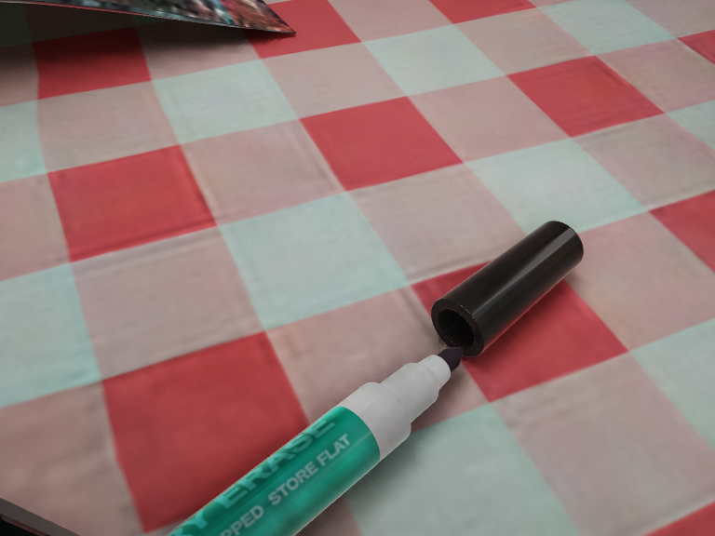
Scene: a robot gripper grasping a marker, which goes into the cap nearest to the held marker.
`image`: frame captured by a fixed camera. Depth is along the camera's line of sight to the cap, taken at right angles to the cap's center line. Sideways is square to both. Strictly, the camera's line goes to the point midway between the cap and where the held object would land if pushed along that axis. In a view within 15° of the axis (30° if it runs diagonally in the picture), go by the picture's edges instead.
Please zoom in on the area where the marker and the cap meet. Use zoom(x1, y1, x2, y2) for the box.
zoom(390, 300, 540, 450)
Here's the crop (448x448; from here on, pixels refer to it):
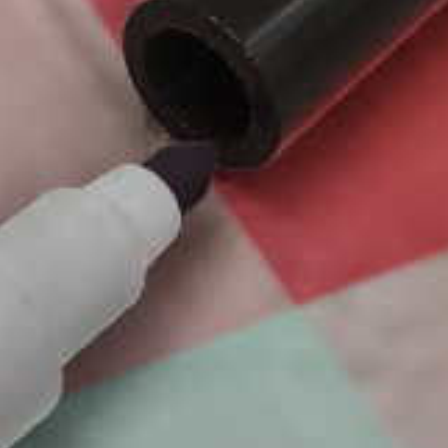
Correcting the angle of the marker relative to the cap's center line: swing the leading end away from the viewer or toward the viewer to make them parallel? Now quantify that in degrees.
toward, 4 deg
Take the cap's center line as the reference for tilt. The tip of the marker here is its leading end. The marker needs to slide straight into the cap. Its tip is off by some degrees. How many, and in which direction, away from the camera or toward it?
4 degrees, away from the camera.
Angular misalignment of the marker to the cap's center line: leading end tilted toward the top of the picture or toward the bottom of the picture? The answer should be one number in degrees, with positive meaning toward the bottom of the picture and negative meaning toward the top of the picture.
+1
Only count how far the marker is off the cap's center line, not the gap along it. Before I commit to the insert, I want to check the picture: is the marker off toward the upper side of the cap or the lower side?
It's off toward the lower side in the picture.
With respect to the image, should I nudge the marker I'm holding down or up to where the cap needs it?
up
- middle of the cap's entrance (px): (196, 87)
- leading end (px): (213, 147)
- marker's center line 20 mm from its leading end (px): (46, 282)
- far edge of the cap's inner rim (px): (168, 111)
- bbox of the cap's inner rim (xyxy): [144, 29, 250, 144]
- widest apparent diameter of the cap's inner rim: 138 px
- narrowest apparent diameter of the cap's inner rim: 76 px
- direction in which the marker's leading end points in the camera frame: [0.70, -0.44, 0.56]
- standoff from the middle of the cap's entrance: 2.6 mm
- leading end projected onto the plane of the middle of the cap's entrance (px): (234, 130)
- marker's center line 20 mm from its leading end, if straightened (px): (41, 290)
